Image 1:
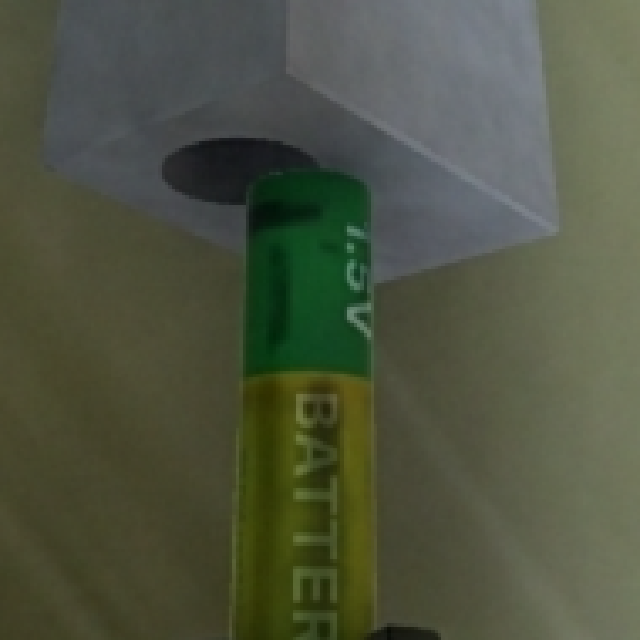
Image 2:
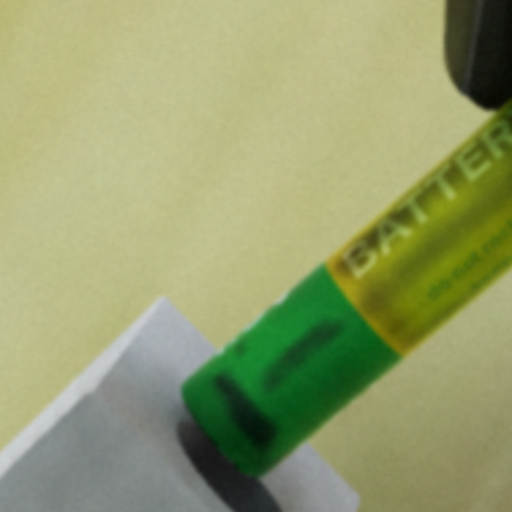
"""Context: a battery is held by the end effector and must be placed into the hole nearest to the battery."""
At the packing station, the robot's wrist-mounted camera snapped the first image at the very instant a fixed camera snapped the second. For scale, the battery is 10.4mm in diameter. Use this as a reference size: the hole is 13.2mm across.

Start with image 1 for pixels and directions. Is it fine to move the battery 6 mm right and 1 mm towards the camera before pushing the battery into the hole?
No. That move goes the wrong way. Tilt the battery's tail end 4 deg towards the camera, pivoting on its leading end. Move the battery 6 mm left and 1 mm towards the camera. Then guide it straight in.
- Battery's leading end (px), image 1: (309, 188)
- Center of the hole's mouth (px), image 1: (241, 173)
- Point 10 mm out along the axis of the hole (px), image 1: (237, 290)
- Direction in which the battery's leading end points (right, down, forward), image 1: [0.00, -0.87, 0.49]
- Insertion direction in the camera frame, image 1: [-0.01, -0.83, 0.55]
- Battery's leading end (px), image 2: (218, 434)
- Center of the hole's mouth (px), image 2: (234, 481)
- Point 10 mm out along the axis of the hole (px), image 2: (322, 399)
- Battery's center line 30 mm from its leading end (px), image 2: (498, 195)
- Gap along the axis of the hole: 1 mm
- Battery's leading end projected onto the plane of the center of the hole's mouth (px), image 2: (213, 438)
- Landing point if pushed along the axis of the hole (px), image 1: (309, 181)
